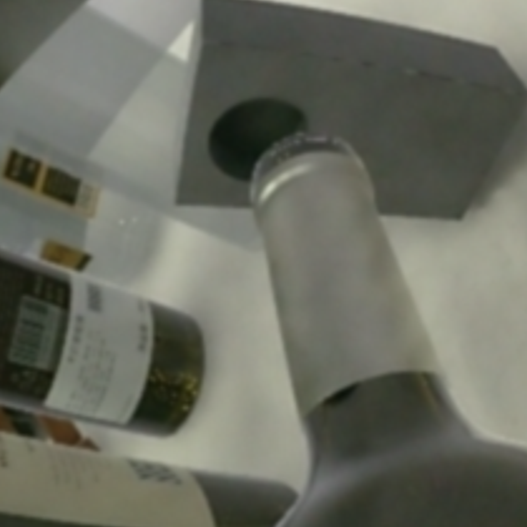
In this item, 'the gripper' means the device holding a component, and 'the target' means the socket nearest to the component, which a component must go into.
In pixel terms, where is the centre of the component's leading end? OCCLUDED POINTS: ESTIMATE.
[305, 173]
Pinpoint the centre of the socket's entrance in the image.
[260, 141]
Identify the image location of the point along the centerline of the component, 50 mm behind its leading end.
[352, 335]
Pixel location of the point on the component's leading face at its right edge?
[356, 161]
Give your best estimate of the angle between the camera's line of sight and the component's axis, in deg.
42 degrees
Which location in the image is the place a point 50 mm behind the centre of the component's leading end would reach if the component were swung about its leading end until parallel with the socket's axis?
[349, 335]
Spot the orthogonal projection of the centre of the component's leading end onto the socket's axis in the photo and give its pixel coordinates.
[270, 200]
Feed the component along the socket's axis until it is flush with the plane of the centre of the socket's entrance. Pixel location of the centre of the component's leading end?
[291, 116]
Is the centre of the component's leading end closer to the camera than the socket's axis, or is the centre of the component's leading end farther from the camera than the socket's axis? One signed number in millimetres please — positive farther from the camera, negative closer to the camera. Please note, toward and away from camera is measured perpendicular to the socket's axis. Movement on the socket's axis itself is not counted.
-6.6
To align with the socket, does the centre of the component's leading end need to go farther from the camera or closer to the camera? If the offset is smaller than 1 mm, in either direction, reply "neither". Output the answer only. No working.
farther
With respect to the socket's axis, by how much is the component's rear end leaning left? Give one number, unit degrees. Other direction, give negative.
-1
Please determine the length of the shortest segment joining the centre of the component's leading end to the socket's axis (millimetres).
12.2 mm
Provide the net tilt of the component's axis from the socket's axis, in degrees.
1 degree
